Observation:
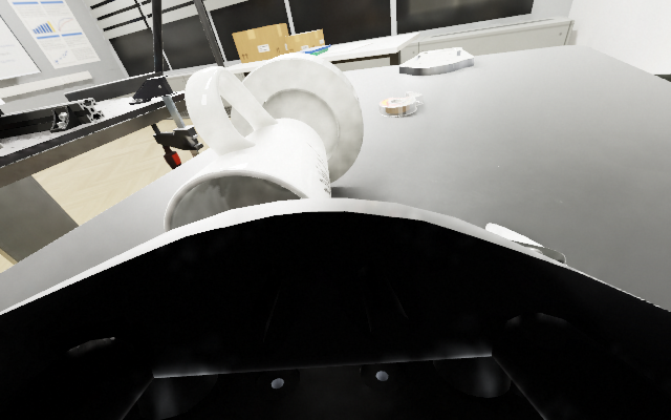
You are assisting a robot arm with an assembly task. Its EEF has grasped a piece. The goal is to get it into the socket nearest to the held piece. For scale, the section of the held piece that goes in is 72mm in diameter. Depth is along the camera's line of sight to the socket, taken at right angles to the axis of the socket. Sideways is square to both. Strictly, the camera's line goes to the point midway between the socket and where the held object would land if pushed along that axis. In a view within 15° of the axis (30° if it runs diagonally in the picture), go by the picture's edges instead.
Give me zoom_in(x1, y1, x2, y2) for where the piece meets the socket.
zoom_in(170, 60, 380, 270)
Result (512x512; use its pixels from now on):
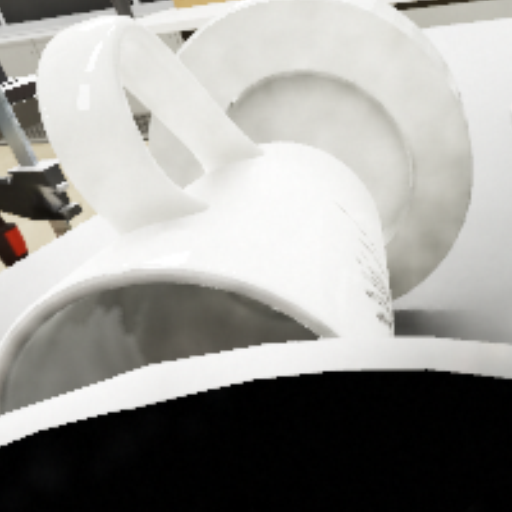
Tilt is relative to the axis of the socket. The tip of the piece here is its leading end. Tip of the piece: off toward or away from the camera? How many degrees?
Away, 4°
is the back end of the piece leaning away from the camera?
no
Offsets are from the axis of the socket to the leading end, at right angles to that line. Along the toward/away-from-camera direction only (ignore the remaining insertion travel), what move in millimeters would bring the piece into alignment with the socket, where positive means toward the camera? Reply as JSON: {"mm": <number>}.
{"mm": 18.5}
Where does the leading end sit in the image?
(290, 235)
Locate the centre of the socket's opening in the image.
(312, 179)
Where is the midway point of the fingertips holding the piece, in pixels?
(381, 401)
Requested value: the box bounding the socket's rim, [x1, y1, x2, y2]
[210, 70, 412, 269]
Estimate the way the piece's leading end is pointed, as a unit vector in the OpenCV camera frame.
[0.00, -0.53, 0.85]
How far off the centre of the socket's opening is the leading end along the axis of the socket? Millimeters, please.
Hard to tell from this far: about 0 to 24 mm. A closer look would help.
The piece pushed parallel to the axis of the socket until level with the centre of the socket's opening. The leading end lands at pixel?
(296, 221)
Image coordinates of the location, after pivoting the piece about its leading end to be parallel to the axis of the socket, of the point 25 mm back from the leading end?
(278, 266)
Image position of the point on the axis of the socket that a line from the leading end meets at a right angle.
(306, 192)
